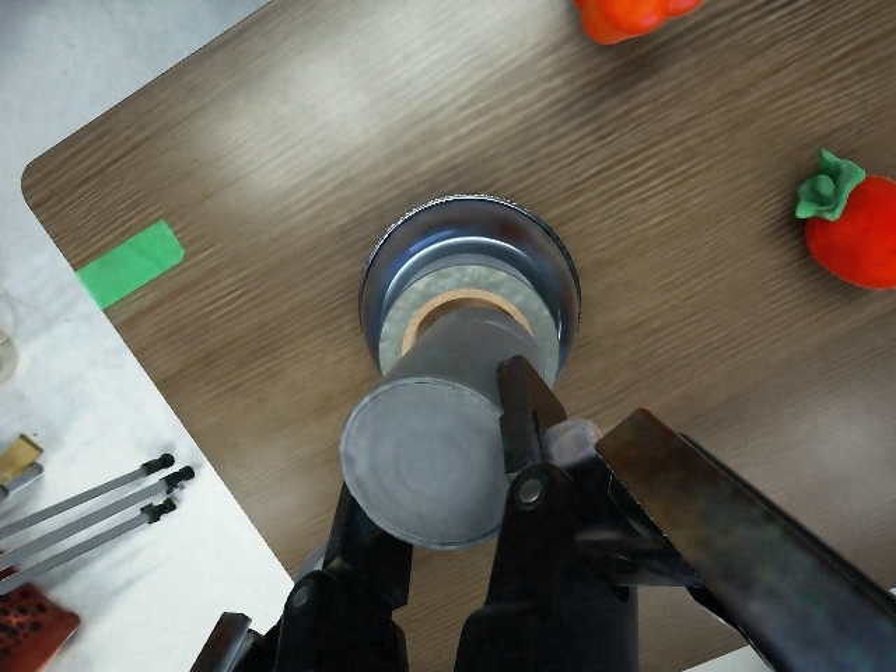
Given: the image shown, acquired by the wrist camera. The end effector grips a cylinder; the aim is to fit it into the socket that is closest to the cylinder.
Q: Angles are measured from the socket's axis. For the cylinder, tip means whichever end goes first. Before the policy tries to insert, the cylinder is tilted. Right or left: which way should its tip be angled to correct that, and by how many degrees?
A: Left, 11 degrees
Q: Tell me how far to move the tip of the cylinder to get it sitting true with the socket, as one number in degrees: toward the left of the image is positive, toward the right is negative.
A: 11°
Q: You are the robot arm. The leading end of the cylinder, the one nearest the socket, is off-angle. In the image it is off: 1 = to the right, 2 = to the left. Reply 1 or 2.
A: 1
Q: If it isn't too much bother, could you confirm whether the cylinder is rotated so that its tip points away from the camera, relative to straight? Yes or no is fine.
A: No
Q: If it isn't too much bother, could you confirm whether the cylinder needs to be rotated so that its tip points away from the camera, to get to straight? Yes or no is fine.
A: Yes
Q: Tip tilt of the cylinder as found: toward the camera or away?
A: As found, the tip is tilted 2° toward the camera.
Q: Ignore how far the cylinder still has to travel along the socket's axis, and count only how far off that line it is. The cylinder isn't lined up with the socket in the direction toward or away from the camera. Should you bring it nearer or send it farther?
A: Farther
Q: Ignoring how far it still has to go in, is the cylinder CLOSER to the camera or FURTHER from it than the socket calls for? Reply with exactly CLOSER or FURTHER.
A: CLOSER
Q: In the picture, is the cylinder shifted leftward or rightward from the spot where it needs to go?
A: It's shifted rightward.
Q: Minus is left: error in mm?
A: 3.4 mm
